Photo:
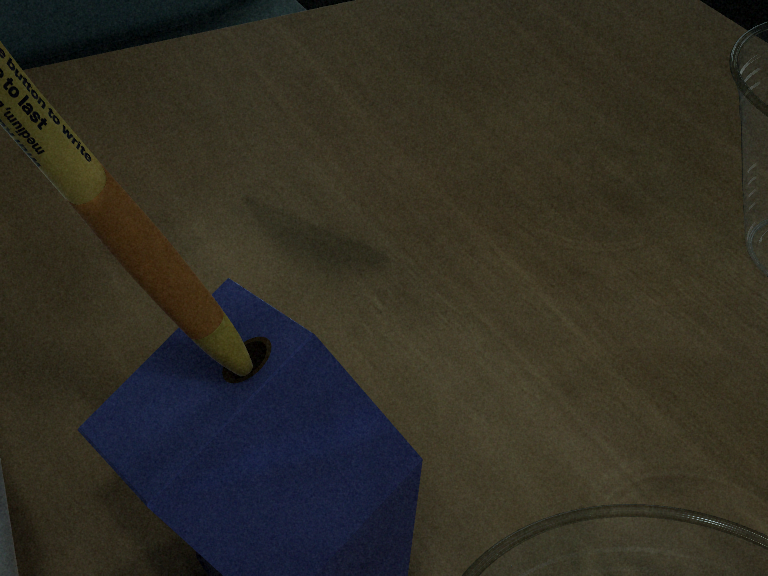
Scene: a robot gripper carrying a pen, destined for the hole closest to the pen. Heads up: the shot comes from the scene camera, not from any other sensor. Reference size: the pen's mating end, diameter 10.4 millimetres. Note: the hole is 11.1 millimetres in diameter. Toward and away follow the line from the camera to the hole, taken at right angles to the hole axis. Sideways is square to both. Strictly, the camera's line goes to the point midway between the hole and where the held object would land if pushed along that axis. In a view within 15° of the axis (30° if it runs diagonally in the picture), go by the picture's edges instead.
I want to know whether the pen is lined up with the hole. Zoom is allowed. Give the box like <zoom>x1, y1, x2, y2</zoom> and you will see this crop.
<zoom>100, 220, 330, 450</zoom>
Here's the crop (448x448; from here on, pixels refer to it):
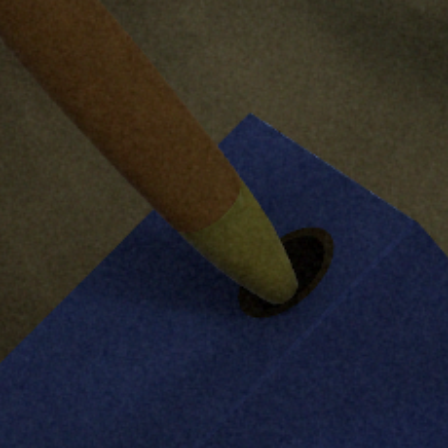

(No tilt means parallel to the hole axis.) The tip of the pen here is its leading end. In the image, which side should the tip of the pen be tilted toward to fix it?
Right

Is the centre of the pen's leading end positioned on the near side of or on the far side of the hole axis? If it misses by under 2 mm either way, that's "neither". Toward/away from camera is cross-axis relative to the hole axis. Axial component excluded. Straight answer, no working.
near side

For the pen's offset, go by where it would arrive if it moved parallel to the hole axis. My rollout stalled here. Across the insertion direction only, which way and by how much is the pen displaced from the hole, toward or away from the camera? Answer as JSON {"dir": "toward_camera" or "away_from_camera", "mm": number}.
{"dir": "toward_camera", "mm": 6.3}

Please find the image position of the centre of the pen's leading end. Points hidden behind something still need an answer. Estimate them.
[284, 292]

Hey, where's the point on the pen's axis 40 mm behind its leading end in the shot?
[82, 57]

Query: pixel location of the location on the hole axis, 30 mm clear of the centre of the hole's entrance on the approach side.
[133, 107]

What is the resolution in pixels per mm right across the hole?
8.5

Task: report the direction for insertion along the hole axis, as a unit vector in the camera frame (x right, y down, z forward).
[0.51, 0.65, 0.56]

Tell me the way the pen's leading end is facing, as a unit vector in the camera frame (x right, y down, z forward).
[0.49, 0.67, 0.57]

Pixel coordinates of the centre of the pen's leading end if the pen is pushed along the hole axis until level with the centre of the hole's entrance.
[294, 303]

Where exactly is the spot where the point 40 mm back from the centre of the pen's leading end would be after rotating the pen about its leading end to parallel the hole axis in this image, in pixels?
[72, 64]
